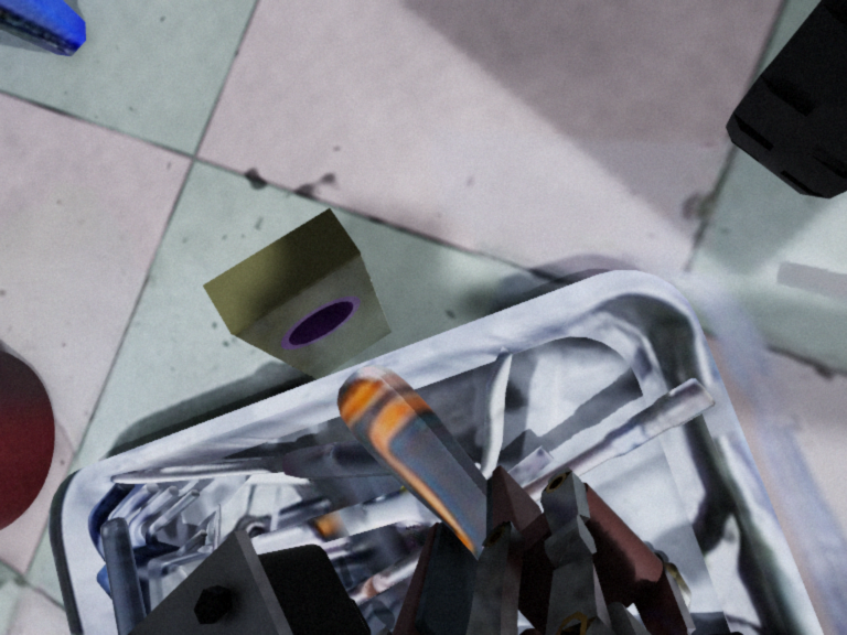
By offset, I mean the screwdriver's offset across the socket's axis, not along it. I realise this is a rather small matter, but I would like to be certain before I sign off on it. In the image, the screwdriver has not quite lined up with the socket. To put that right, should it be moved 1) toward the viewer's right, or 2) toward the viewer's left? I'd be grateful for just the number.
1
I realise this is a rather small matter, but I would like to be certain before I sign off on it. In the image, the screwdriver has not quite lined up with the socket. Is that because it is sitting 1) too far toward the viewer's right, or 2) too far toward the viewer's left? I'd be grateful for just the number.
2
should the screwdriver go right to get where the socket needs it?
yes
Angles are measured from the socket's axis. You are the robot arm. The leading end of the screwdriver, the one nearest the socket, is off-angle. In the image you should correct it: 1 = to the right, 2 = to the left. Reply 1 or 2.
1
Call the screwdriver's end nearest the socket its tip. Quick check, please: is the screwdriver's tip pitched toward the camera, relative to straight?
Yes
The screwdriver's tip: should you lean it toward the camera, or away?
away
